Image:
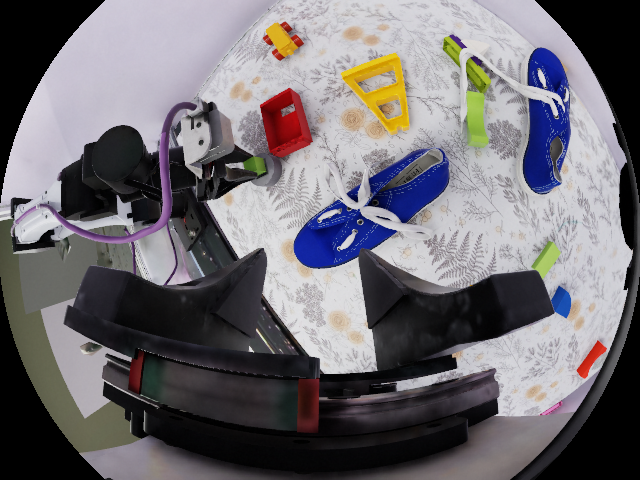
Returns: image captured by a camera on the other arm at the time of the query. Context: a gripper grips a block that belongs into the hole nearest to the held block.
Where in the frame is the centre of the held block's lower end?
(259,167)
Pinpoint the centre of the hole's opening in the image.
(260,169)
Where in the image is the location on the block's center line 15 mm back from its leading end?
(253,166)
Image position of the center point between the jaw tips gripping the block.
(255,164)
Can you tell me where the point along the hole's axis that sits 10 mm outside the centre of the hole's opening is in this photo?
(256,168)
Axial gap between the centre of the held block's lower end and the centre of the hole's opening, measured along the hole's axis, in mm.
Unclear at this size: about 0 to 21 mm. A closer look would help.
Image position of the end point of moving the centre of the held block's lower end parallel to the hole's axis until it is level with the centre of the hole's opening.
(259,167)
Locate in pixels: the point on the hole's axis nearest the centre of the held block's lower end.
(260,169)
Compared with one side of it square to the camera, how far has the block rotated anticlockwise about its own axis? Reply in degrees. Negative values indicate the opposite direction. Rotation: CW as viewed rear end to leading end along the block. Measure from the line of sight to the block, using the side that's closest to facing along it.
30
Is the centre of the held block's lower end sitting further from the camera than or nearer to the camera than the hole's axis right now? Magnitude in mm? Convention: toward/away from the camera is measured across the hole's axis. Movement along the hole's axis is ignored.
Can't tell exactly from this view: probably between 4.0 mm nearer and 6.0 mm further. A closer look or another angle would help.
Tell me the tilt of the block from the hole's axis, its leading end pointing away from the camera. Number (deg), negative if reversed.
1
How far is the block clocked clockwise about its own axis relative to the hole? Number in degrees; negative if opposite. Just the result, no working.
1
